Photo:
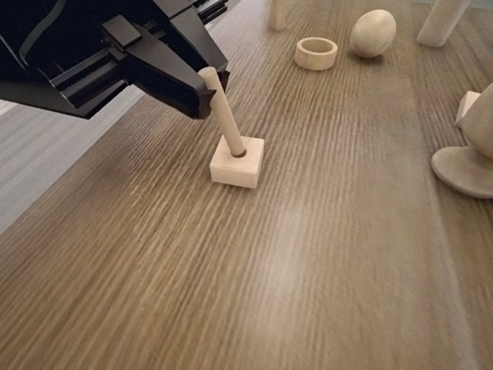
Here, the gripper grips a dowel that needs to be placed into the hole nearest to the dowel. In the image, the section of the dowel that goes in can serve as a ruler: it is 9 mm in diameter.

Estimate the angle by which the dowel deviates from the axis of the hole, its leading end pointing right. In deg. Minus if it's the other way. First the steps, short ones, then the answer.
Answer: Leading end at (237, 149)
30 mm back along its center line: (221, 108)
If it were straight, that would be at (236, 107)
The difference has a component of 14.8 px left
At about 1.96 px/mm, that's 14.8 / 1.96 = 7.6 mm
Its rear end leans asin(7.6 / 30) = 15° that way, so its leading end points right
Final answer: +15
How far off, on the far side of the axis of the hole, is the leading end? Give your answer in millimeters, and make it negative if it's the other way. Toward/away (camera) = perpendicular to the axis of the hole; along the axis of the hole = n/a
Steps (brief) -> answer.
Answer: Leading end at (237, 149), hole at (238, 151)
Gap along the axis ≈ 2.1 mm
Pushed straight in, it lands at (237, 152)
Its miss has a component of 0.8 px towards the camera
Scale that way ≈ 1.15 px/mm
Offset = 0.8 / 1.15 = 0.7 mm
Final answer: -0.7
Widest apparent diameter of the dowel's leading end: 15 px
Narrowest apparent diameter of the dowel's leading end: 10 px
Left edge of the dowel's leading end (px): (230, 151)
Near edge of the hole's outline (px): (238, 157)
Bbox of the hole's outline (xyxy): [230, 146, 246, 157]
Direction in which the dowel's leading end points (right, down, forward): [0.25, 0.60, 0.76]
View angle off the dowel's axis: 49°
